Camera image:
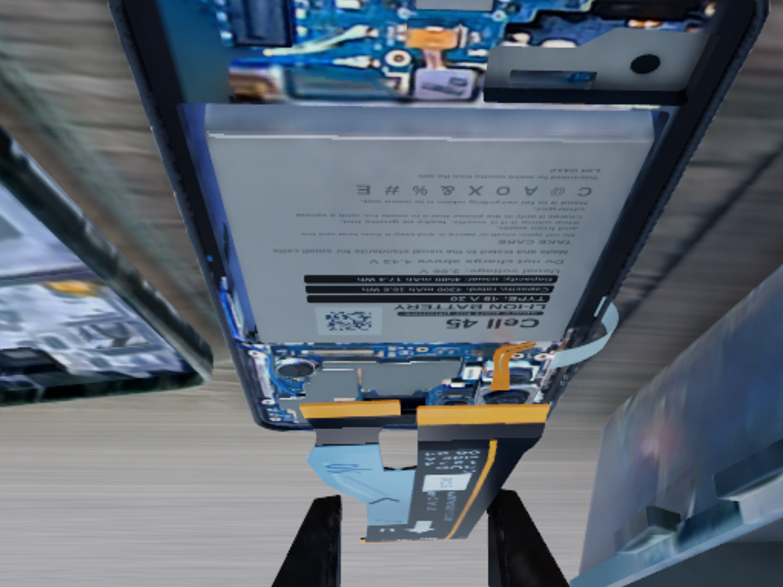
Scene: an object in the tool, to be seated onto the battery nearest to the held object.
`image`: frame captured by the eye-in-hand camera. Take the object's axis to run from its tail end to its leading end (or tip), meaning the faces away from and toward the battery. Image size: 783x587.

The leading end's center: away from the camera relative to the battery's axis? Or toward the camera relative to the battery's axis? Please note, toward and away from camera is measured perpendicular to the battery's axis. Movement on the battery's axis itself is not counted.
toward
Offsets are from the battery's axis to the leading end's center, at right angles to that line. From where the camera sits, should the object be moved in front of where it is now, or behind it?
behind
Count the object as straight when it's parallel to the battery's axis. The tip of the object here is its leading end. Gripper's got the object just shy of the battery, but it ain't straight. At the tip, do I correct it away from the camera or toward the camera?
Away
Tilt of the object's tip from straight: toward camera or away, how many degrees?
Toward, 3°
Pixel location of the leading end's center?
(426, 491)
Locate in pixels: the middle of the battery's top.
(422, 260)
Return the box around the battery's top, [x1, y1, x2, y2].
[198, 132, 658, 345]
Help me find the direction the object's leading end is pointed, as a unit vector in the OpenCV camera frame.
[-0.04, -0.94, 0.35]
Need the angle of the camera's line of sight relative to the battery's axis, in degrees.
62°
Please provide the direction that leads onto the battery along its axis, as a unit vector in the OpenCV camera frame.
[-0.04, -0.91, 0.40]
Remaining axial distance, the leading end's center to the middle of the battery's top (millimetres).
40.1 mm
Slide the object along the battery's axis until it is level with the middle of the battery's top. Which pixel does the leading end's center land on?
(419, 240)
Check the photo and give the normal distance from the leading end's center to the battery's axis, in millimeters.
6.6 mm
